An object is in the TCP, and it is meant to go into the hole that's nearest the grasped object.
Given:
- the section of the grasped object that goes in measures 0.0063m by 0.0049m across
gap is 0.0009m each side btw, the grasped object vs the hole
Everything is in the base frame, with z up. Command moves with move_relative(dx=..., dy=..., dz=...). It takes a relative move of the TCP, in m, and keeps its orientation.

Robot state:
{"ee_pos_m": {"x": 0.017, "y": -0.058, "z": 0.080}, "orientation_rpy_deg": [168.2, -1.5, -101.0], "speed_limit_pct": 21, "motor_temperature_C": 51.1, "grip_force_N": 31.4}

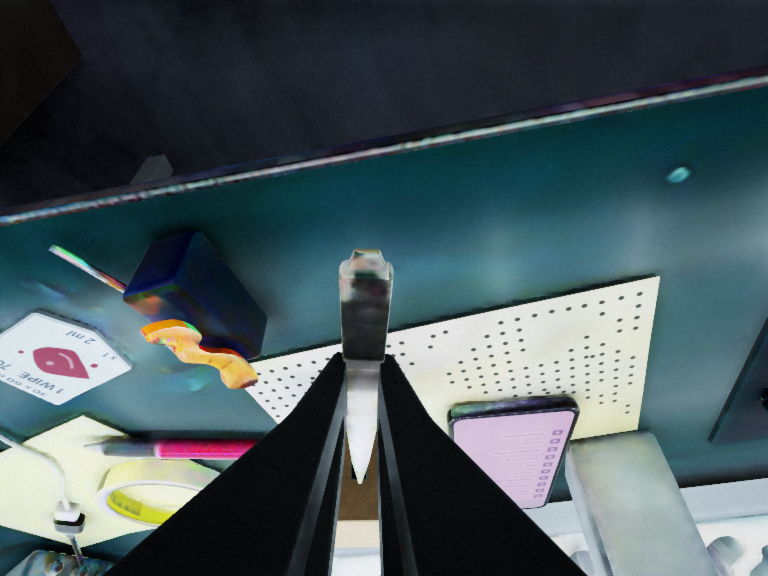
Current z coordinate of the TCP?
0.080 m
